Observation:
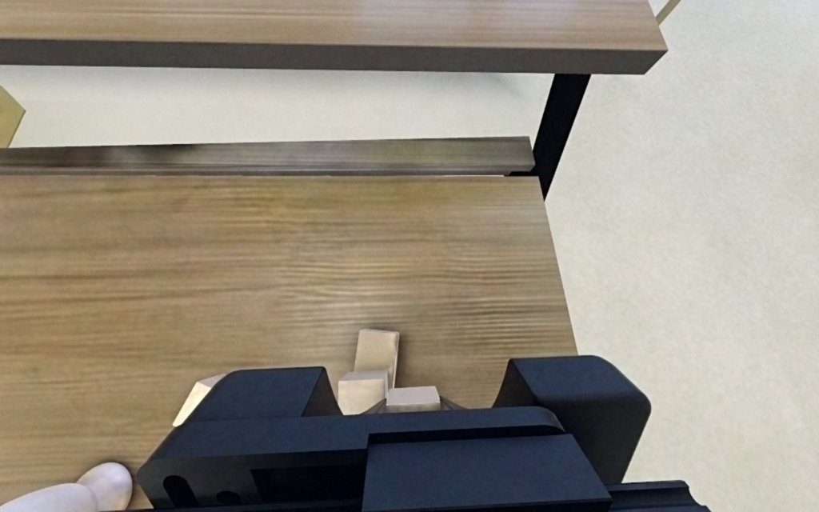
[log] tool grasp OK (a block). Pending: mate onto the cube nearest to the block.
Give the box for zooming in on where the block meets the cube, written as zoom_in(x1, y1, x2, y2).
zoom_in(320, 242, 590, 512)
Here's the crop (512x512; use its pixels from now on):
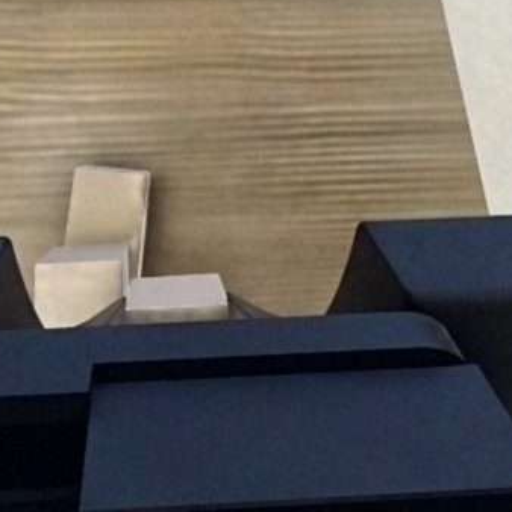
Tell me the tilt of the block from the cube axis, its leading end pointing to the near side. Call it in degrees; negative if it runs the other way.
2
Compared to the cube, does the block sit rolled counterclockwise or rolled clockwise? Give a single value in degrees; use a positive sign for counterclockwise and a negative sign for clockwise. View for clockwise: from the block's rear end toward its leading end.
0
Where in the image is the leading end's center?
x=176, y=325
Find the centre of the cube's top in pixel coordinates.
x=78, y=311
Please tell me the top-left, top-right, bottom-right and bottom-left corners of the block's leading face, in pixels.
x=129, y=277, x=219, y=272, x=225, y=375, x=132, y=380
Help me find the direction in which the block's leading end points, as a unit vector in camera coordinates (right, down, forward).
[-0.02, 0.22, 0.98]
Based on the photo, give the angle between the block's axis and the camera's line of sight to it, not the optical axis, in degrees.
19
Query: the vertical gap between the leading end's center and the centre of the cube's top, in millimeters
1.6
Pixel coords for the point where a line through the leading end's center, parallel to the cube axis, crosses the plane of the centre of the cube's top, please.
x=176, y=323
